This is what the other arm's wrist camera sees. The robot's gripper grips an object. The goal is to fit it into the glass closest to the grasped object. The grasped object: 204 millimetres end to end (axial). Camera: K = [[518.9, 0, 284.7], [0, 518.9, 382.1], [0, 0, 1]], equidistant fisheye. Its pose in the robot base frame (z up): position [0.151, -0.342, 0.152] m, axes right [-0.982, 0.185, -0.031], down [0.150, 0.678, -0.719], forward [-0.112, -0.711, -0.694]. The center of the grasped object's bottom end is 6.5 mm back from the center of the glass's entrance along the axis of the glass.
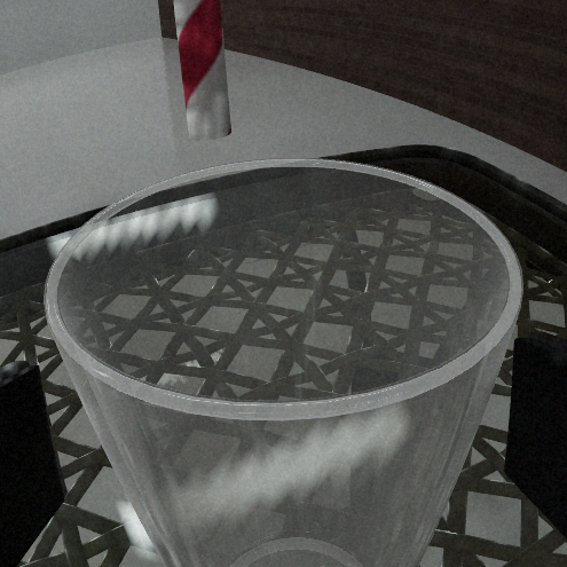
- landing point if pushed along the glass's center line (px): [214, 172]
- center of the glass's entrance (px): [281, 235]
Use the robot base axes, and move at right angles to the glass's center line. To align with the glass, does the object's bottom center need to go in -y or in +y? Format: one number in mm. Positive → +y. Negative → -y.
25
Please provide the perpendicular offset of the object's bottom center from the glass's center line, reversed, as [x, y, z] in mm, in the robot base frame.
[-6.4, 24.7, 0.0]
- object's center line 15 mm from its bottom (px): [200, 40]
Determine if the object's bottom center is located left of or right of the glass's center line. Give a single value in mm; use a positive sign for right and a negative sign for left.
-8
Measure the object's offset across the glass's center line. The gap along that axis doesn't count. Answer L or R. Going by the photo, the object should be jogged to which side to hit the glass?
R
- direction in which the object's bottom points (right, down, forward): [0.04, 0.71, 0.70]
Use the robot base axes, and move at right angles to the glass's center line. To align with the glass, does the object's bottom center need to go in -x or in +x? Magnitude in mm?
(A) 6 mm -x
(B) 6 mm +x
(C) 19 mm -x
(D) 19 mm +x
A
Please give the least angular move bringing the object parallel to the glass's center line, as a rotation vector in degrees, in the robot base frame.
[0, -1, 0]
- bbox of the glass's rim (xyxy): [61, 161, 507, 397]
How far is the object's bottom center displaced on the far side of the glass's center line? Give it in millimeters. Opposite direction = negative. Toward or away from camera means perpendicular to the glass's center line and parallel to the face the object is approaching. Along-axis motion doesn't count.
24
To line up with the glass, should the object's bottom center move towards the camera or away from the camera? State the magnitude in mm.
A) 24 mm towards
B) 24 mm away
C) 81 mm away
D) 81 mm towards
A
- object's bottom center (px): [210, 134]
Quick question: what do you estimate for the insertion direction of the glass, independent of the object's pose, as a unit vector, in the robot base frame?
[0.00, 0.00, -1.00]
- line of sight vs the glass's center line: 62 degrees
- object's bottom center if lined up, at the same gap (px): [279, 185]
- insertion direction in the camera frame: [0.03, 0.72, 0.69]
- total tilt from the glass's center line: 1 degree
